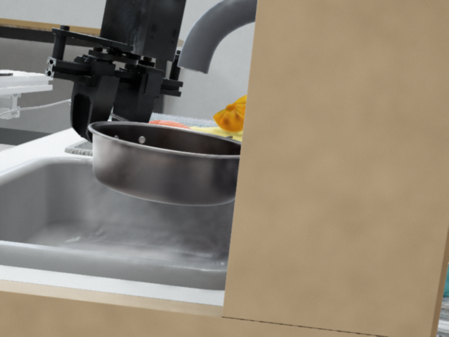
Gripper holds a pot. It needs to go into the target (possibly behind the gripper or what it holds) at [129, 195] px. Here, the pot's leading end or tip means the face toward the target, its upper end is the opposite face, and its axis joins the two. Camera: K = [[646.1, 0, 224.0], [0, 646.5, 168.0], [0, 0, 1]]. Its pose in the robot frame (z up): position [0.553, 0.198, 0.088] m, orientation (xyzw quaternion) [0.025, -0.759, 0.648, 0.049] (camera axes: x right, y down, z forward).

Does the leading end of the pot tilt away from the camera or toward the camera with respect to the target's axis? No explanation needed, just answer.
Away
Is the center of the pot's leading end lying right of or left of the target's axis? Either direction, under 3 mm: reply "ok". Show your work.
Leading end at (166, 187), target at (129, 195)
Gap along the axis ≈ 7.6 mm
Pushed straight in, it lands at (165, 200)
Its miss has a component of 36.4 px right
Scale that way ≈ 1.72 px/mm
Offset = 36.4 / 1.72 = 21.2 mm
So: Right
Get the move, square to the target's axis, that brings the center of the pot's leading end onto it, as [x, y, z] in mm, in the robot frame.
[21.4, -3.1, 0.0]
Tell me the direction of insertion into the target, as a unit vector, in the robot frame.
[0.00, 0.00, -1.00]
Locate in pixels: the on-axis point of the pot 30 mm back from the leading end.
(174, 137)
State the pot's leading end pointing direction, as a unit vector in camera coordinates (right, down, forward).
[-0.16, 0.97, 0.18]
